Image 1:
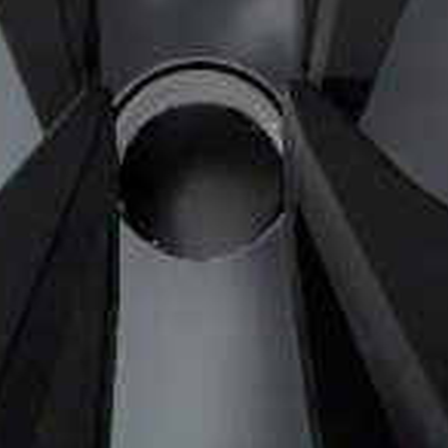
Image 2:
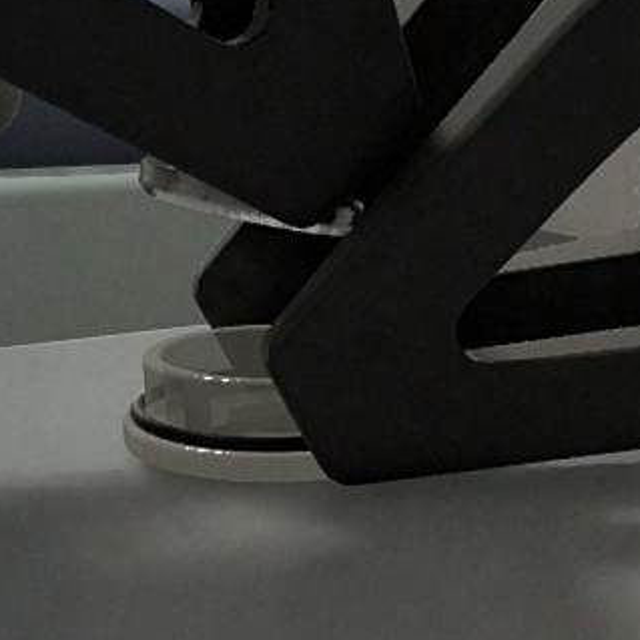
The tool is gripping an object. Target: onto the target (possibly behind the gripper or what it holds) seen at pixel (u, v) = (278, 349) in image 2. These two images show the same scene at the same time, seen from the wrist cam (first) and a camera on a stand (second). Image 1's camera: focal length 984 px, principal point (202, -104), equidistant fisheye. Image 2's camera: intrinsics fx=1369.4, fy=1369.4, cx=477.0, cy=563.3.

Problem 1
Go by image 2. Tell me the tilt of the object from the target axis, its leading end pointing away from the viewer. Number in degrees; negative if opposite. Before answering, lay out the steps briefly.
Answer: If it were straight, the object would be seen about 83° from end-on
It's seen about 86° from end-on
Its back end leans 86 - 83 = 3° away from the viewer, so its leading end points toward the viewer
=> -3
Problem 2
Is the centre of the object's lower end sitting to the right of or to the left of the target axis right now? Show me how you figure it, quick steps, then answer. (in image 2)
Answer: Leading end at (249, 213), target at (278, 349)
Gap along the axis ≈ 12.7 mm
Pushed straight on, it lands at (254, 351)
Its miss has a component of 24.1 px to the left
Scale that way ≈ 10.72 px/mm
Offset = 24.1 / 10.72 = 2.2 mm
=> Left
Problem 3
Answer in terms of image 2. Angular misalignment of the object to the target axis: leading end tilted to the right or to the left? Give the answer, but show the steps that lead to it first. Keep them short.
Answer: Leading end at (249, 213)
10 mm back along its center line: (268, 99)
If it were straight, that would be at (245, 97)
The difference has a component of 22.8 px to the right
At about 11.46 px/mm, that's 22.8 / 11.46 = 2.0 mm
Its back end leans asin(2.0 / 10) = 12° that way, so its leading end points to the left
=> Left
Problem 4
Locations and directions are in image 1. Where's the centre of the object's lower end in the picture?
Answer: (201, 183)
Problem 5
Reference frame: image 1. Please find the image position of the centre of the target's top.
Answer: (200, 161)
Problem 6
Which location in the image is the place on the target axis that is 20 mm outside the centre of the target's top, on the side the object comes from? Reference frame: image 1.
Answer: (202, 167)
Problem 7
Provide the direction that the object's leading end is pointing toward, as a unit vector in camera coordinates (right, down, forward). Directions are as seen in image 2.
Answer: [-0.21, 0.94, 0.28]
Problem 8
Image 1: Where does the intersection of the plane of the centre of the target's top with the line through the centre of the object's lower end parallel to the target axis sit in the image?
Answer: (200, 177)
